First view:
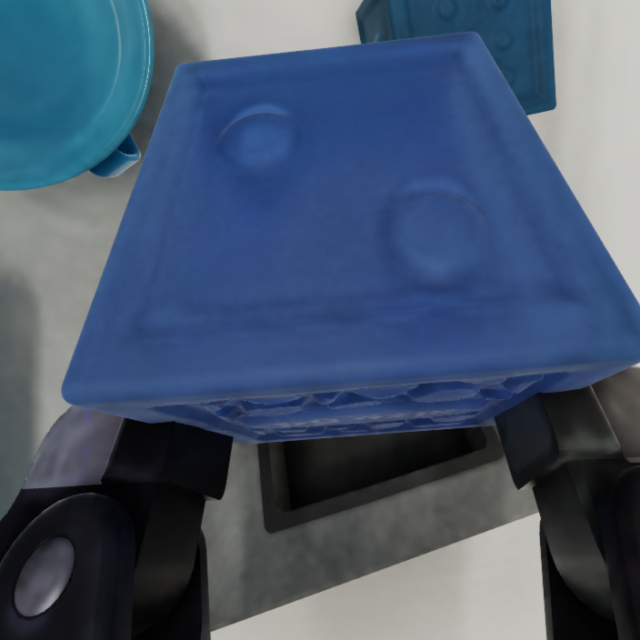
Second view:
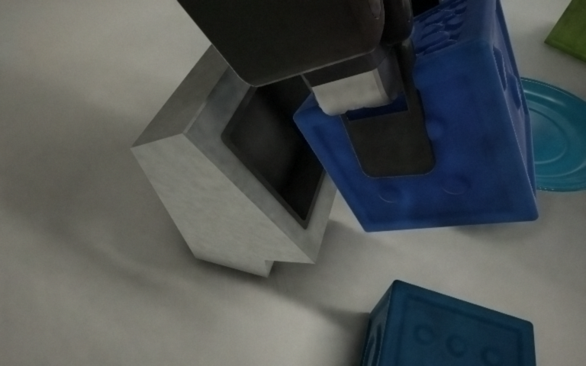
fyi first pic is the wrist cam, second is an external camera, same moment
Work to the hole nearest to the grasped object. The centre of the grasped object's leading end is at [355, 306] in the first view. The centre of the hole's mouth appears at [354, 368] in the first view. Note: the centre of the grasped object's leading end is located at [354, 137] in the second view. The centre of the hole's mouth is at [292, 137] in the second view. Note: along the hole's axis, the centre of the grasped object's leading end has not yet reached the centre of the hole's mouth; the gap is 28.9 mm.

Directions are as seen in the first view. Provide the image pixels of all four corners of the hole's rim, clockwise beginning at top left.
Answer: [255, 310], [406, 267], [489, 446], [276, 518]

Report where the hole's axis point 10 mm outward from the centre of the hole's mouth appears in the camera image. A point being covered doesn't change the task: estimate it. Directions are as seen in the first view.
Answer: [352, 355]

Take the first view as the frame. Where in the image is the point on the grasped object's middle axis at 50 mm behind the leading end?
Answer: [338, 169]

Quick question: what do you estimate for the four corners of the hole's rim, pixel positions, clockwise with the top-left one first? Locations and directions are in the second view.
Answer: [279, 48], [334, 136], [305, 222], [228, 138]

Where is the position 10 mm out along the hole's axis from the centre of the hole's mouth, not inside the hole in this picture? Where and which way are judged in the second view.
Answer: [311, 133]

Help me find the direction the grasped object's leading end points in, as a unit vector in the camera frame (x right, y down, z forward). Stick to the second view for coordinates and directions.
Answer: [-0.75, 0.15, 0.65]

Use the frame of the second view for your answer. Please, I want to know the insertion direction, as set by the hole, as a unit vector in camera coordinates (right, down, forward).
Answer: [-0.80, 0.08, 0.59]

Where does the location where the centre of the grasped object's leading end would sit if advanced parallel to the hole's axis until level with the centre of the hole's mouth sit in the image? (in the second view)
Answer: [294, 148]

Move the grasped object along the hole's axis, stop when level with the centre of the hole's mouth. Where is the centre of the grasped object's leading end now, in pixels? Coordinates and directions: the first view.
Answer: [361, 352]

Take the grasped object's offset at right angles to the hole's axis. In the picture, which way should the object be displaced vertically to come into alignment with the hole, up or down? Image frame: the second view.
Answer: Up

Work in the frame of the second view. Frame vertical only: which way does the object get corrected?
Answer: Toward the top

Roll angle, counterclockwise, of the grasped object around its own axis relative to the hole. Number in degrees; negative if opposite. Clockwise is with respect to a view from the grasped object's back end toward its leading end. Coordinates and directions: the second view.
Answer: -11

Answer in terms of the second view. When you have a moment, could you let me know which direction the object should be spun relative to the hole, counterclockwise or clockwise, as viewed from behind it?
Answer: Counterclockwise

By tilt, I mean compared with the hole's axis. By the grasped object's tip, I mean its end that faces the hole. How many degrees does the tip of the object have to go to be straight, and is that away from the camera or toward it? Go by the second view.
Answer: 4°, toward the camera

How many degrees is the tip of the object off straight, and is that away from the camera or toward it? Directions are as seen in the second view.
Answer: 4°, away from the camera

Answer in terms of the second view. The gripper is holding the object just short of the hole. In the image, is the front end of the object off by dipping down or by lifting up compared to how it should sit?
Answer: down

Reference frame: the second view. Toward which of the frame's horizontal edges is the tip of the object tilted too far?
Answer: Toward the bottom edge

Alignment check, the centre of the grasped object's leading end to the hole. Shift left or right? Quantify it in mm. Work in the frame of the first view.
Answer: Left, 3 mm
